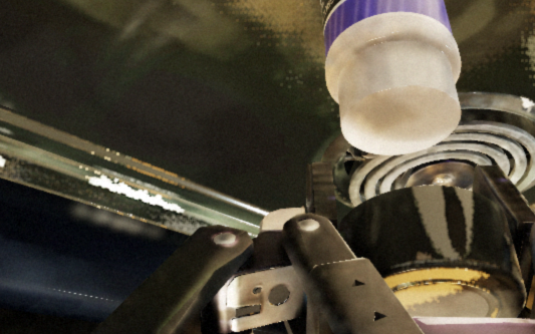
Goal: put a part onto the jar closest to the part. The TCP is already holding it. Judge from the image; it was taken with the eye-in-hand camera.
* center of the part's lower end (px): (419, 238)
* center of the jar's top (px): (400, 124)
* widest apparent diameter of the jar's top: 121 px
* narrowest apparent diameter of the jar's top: 67 px
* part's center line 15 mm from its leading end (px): (427, 290)
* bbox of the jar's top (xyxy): [341, 86, 461, 155]
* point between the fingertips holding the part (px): (398, 191)
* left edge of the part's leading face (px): (335, 248)
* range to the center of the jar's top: 17.5 cm
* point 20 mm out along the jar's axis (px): (410, 179)
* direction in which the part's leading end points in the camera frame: [-0.01, -0.76, 0.65]
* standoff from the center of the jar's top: 44.1 mm
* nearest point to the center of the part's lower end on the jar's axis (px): (422, 254)
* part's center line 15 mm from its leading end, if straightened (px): (429, 295)
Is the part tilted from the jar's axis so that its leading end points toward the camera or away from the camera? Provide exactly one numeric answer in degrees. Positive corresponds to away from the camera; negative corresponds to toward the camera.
11
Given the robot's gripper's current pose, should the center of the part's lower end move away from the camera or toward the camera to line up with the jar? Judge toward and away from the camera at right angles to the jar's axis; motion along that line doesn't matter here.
away
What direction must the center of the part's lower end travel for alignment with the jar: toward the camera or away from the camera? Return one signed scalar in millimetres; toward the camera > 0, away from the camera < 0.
-12.6
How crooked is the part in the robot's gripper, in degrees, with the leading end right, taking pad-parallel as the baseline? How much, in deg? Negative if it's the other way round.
0
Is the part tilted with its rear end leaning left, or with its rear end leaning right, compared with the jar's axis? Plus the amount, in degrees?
1° left
